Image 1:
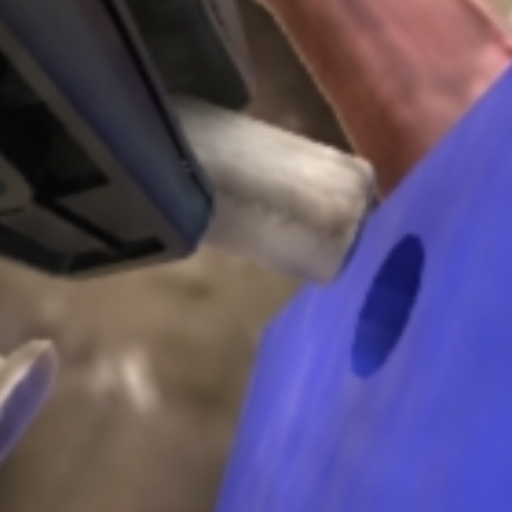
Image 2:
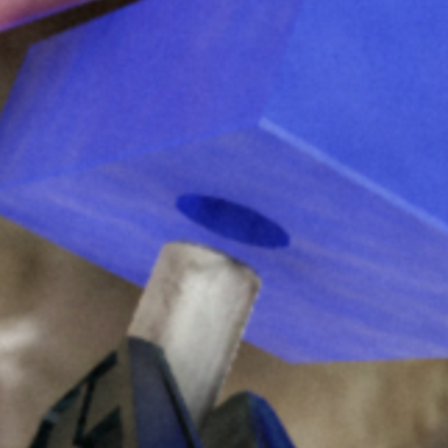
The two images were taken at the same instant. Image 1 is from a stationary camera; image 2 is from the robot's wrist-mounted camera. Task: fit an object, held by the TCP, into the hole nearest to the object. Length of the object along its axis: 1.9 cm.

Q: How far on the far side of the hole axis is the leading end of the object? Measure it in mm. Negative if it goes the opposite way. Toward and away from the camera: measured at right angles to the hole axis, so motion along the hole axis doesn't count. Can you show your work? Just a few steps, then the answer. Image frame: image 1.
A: Image 1: leading end at (351, 227), hole at (386, 305)
Image 2: leading end at (215, 258), hole at (232, 221)
Let g be the gap along the axis, d the offset away from image 1's camera, and s the offset downward in image 1
s ≈ -4.4 mm
In image 1 it looks 4.4 mm out along the axis: 0.95 g + 0.3 d + 0.01 s = 4.4
In image 2 it looks -0.4 mm across the axis (right is positive): -0.86 d + 0.51 s = -0.4
Solving: g = 5.4 mm, d = -2.1 mm
Answer: -2.1
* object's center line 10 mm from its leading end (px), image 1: (223, 180)
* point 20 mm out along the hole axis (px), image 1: (142, 205)
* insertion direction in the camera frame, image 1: [0.92, 0.38, 0.10]
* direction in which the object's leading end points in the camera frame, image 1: [0.94, 0.34, 0.05]
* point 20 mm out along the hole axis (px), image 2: (160, 418)
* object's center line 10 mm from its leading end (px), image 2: (175, 359)
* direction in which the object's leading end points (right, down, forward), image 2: [0.34, -0.89, 0.29]
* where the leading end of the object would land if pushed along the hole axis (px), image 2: (234, 206)
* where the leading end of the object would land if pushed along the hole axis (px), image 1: (416, 254)
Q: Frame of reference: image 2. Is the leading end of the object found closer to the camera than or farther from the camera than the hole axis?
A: closer
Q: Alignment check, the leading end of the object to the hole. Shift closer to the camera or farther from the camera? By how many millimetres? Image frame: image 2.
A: farther, 4.9 mm
